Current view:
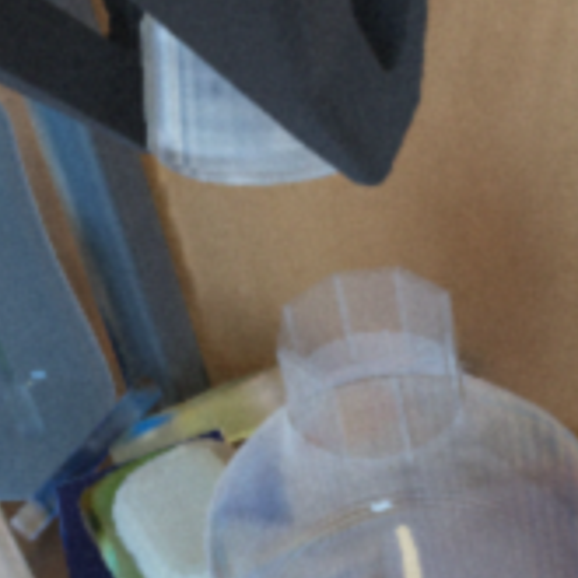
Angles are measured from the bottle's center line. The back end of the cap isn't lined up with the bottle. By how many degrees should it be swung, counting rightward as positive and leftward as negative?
-10°

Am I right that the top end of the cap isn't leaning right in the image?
No

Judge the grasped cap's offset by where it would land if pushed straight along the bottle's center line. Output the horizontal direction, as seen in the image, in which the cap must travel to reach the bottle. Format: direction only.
right

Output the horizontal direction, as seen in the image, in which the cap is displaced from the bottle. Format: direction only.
left

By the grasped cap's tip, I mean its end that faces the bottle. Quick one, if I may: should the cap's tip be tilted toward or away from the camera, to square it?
Away

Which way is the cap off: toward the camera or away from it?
Away from the camera, 7.0 mm.

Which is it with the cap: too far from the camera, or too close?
Too far from the camera, 7.0 mm.

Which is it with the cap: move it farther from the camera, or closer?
Move it closer to the camera, 7.0 mm.
